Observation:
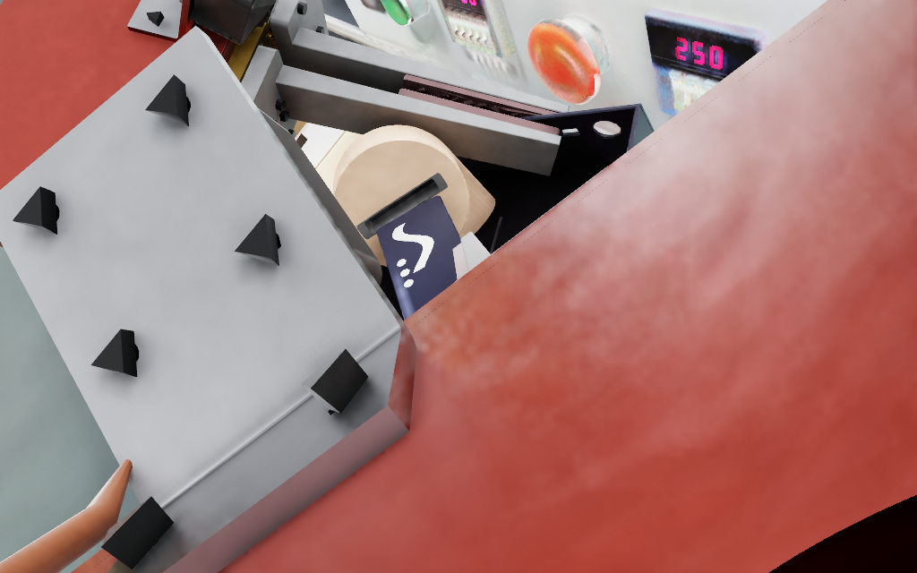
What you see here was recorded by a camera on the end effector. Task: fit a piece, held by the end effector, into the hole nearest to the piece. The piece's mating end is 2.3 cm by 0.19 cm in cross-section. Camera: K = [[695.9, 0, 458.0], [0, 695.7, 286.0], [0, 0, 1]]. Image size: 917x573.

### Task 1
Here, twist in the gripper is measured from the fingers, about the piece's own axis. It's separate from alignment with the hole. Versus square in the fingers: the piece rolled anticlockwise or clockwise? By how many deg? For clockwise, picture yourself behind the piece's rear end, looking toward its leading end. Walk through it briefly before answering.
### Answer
Across its leading end, its midline runs from (376, 231) to (440, 195)
Square in the fingers, that would run from (378, 234) to (437, 192)
So it's rolled about 7° clockwise
So: Clockwise, 7 deg
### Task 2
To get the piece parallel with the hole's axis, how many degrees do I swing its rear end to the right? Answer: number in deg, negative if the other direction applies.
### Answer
-5
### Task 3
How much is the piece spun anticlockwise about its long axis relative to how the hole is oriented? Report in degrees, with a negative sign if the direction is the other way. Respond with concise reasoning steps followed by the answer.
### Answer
Across its leading end, its midline runs from (376, 231) to (440, 195)
Matched to the hole, that would run from (377, 233) to (438, 193)
So it's rolled about 4° clockwise
So: -4
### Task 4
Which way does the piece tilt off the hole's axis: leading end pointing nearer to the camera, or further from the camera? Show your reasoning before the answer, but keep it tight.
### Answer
Leading end at (408, 213)
30 mm back along its center line: (430, 269)
If it were straight, that would be at (417, 252)
The difference has a component of 20.6 px further from the camera
At about 3.26 px/mm, that's 20.6 / 3.26 = 6.3 mm
Its rear end leans asin(6.3 / 30) = 12° that way, so its leading end points nearer to the camera
So: Nearer
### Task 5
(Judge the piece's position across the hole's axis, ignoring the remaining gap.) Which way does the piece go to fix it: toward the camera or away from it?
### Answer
Toward the camera, 1.4 mm.
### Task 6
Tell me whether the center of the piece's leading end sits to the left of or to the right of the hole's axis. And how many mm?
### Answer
Right, 1.4 mm
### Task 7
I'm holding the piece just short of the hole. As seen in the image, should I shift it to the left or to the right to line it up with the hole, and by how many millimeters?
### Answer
To the left, 1.4 mm
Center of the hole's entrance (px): (401, 206)
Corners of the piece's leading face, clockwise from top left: (375, 229), (438, 193), (441, 197), (377, 233)
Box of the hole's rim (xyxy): [363, 177, 440, 234]
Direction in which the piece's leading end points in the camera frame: [-0.27, -0.60, 0.76]
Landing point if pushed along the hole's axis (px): (407, 209)
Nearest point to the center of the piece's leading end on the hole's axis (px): (402, 210)
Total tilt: 13 deg
